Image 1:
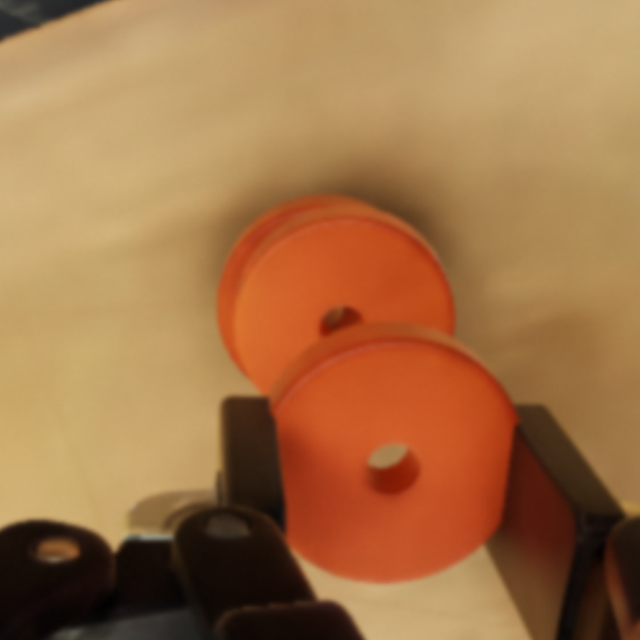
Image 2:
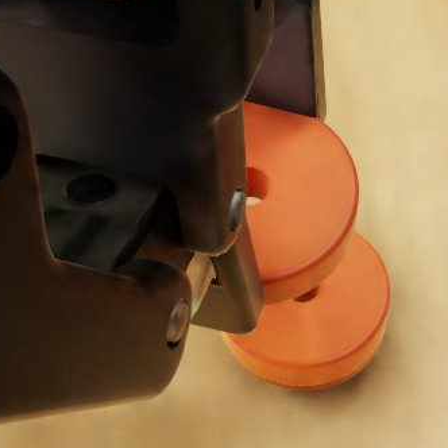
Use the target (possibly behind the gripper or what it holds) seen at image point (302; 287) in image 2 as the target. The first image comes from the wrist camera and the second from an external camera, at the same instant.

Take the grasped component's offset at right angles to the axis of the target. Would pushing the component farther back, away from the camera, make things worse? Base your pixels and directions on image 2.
No
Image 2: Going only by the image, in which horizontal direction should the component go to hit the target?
Rightward
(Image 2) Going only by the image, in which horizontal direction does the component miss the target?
Leftward
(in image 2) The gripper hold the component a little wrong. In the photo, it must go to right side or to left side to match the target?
Right side
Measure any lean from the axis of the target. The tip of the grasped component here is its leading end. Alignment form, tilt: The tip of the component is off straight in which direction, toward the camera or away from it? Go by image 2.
The tip is off straight by 6° away from the camera.
